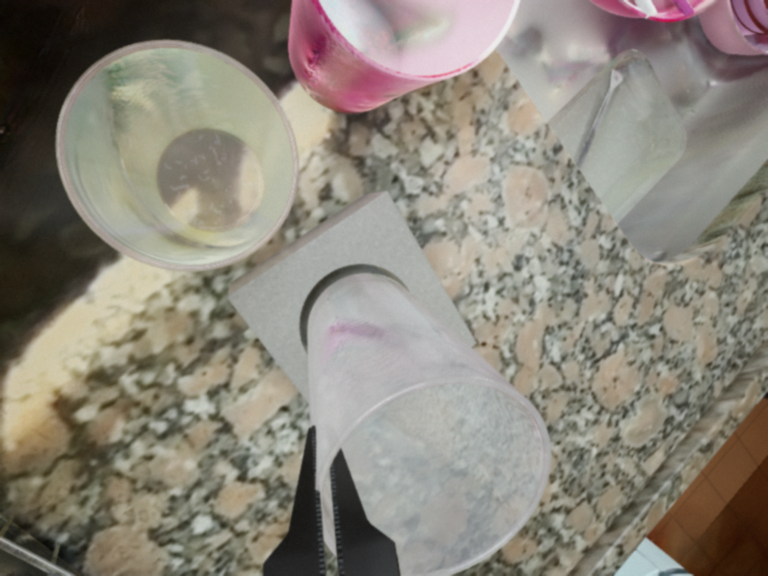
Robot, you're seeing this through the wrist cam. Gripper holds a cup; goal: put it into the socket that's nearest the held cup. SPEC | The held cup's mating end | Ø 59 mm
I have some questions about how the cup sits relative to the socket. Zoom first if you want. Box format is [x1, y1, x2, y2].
[230, 156, 650, 576]
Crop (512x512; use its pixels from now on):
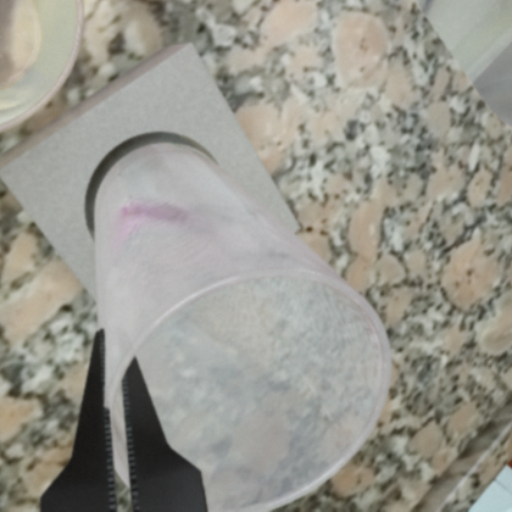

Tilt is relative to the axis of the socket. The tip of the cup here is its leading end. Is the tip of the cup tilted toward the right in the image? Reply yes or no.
yes

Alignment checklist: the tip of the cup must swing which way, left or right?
left

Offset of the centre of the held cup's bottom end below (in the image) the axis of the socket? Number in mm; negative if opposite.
-0.8

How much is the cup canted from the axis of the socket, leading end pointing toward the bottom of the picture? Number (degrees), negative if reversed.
-9

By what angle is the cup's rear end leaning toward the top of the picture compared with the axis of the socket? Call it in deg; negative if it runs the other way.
-9
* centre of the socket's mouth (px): (158, 204)
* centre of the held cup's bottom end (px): (162, 205)
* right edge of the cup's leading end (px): (225, 202)
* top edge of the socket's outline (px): (158, 131)
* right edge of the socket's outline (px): (227, 199)
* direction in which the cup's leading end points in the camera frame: [-0.23, -0.31, 0.92]
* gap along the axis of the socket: 5.3 mm
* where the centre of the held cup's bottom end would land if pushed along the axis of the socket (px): (159, 202)
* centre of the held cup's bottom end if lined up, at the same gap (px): (161, 207)
